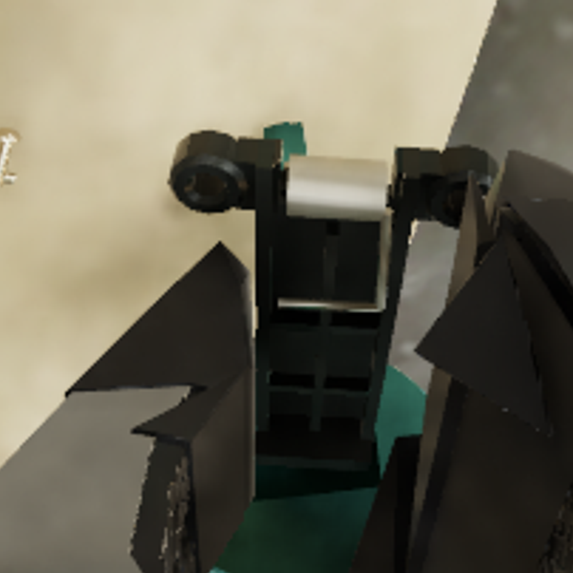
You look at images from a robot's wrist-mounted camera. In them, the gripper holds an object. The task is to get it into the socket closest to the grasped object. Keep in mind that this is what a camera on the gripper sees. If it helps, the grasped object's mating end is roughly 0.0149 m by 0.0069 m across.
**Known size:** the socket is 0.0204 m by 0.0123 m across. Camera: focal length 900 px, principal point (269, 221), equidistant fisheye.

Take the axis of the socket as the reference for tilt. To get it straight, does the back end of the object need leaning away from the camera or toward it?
Away from the camera
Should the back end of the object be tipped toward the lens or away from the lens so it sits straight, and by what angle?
Away from the lens, 6.3°
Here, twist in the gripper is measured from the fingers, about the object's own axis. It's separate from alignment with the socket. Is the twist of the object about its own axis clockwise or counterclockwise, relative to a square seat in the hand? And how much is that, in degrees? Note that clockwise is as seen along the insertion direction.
1.0 deg clockwise
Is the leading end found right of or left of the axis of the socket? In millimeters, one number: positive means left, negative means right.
-1.8
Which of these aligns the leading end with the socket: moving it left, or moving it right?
left
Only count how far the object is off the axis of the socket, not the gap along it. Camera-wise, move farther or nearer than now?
Farther
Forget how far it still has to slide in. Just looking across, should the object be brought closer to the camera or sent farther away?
farther away
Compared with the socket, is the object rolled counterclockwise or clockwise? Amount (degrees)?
5.9 deg clockwise
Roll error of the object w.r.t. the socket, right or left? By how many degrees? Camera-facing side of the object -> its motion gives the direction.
5.9 deg left
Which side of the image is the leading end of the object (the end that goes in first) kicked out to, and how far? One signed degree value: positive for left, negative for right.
9.2°
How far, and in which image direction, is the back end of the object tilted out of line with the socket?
9.2° to the right
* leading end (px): (313, 445)
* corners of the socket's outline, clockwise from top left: (227, 429), (373, 411), (382, 486), (226, 504)
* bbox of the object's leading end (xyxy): [254, 419, 370, 471]
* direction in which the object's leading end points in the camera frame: [-0.01, 0.70, 0.71]
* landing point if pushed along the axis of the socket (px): (316, 460)
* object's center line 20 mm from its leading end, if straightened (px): (290, 345)
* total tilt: 11.2 deg
